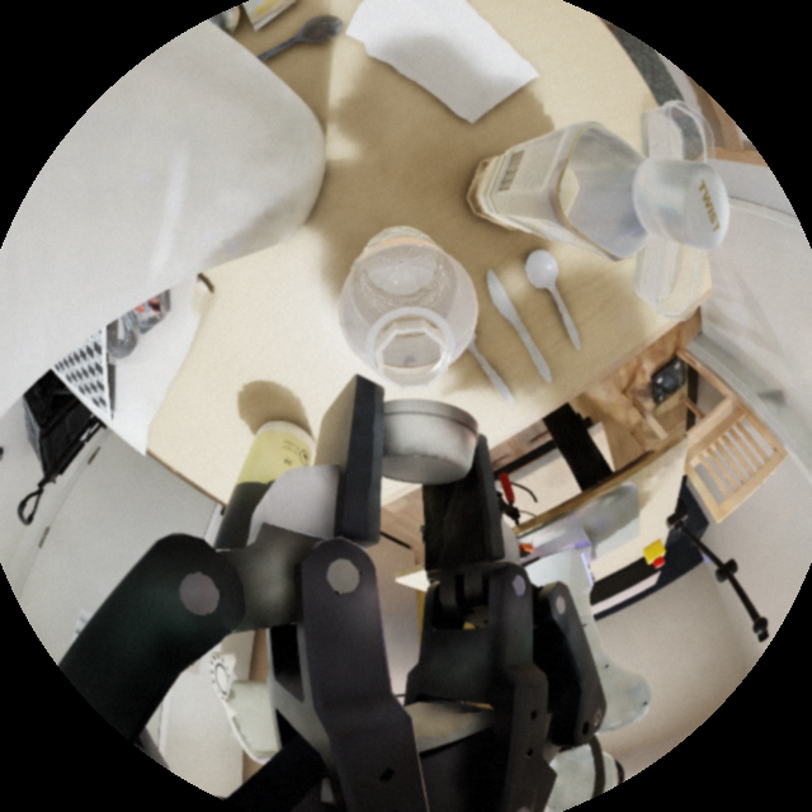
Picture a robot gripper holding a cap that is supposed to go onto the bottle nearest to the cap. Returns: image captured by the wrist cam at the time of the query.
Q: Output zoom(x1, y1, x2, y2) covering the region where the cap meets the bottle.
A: zoom(330, 290, 550, 510)
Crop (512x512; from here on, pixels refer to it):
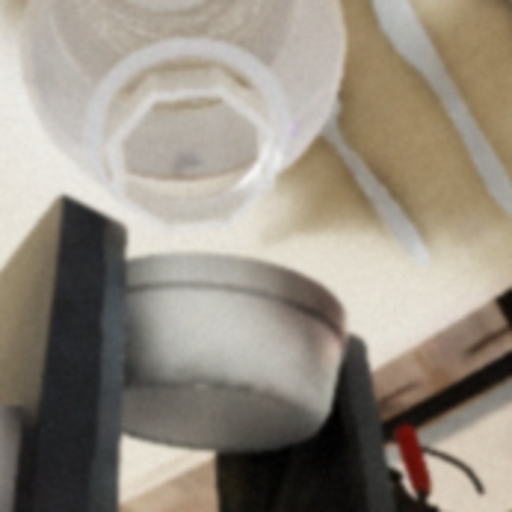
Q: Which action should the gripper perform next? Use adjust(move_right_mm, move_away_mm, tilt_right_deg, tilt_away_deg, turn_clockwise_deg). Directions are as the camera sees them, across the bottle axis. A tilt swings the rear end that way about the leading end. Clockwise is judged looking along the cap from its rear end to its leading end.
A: adjust(0.3, -3.7, 11, -22, 0)
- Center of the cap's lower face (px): [209, 321]
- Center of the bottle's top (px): [193, 164]
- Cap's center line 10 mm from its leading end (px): [200, 408]
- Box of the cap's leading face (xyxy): [74, 250, 347, 372]
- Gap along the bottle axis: 29 mm
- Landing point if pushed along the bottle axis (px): [194, 187]
